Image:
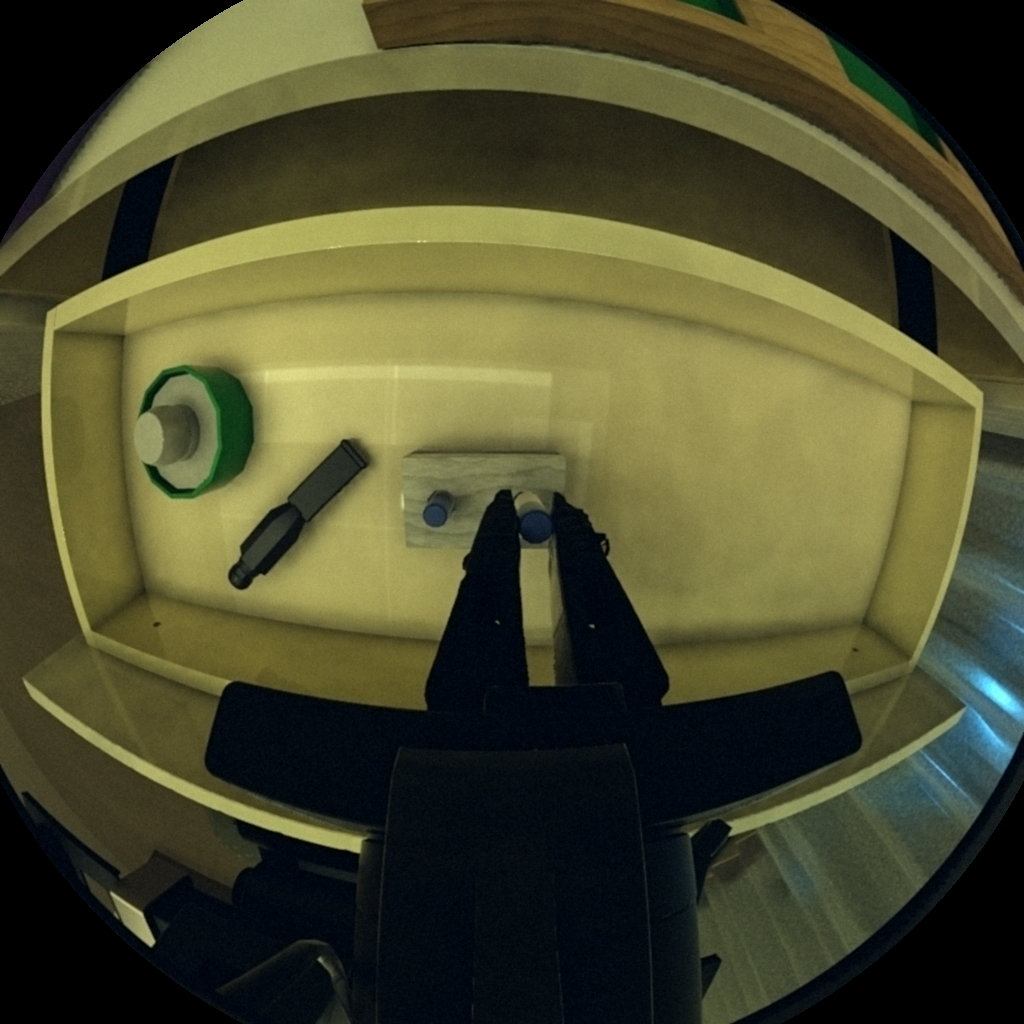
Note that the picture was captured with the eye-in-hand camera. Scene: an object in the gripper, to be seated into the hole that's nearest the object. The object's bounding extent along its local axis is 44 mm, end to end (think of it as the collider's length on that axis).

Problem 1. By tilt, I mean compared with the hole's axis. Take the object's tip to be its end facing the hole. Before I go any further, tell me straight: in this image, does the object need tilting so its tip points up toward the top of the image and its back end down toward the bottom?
Yes

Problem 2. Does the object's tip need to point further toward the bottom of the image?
No

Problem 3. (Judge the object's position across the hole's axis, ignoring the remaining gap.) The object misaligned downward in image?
No

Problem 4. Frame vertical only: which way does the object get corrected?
Toward the bottom
